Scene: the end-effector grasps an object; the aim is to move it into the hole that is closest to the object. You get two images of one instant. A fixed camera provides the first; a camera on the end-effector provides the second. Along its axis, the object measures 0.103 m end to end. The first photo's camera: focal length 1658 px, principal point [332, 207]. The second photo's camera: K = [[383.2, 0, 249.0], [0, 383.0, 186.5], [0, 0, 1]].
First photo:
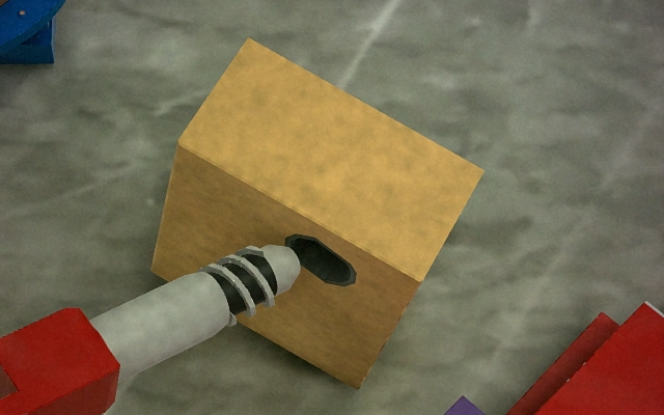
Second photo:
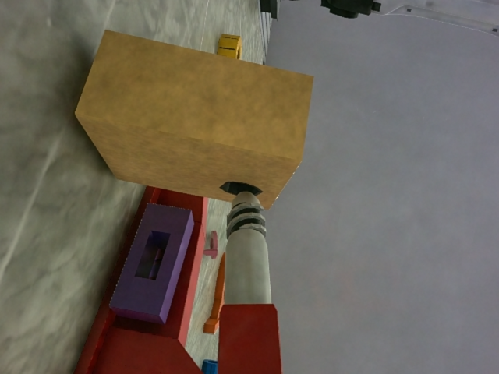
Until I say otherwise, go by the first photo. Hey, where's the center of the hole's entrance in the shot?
[320, 260]
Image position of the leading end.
[292, 260]
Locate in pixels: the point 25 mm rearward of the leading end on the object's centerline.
[198, 305]
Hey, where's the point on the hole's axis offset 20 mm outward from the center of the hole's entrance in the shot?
[277, 331]
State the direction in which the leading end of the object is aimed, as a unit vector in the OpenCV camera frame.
[0.79, -0.38, 0.48]
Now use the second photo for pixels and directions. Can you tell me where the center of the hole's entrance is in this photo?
[240, 189]
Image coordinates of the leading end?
[245, 197]
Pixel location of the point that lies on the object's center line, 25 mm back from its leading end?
[246, 248]
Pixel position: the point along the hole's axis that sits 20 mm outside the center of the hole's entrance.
[231, 237]
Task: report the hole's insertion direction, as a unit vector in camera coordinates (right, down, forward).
[0.17, -0.93, 0.32]
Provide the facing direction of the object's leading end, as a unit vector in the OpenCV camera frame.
[-0.02, -0.69, 0.72]
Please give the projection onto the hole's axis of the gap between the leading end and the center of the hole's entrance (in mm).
4.3 mm
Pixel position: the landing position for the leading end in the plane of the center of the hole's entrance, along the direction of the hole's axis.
[247, 186]
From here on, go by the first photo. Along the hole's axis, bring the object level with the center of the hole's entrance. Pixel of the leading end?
[301, 245]
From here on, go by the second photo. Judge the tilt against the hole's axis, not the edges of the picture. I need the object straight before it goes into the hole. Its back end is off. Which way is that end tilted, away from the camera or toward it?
Toward the camera.
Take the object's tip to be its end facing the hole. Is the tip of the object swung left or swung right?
It's swung left.
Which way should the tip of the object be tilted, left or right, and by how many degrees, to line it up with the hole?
Right, 8.2 degrees
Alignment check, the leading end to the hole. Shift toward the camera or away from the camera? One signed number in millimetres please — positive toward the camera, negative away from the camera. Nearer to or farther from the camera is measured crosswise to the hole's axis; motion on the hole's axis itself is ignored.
-5.1
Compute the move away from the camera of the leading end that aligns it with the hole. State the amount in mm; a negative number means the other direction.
5.1
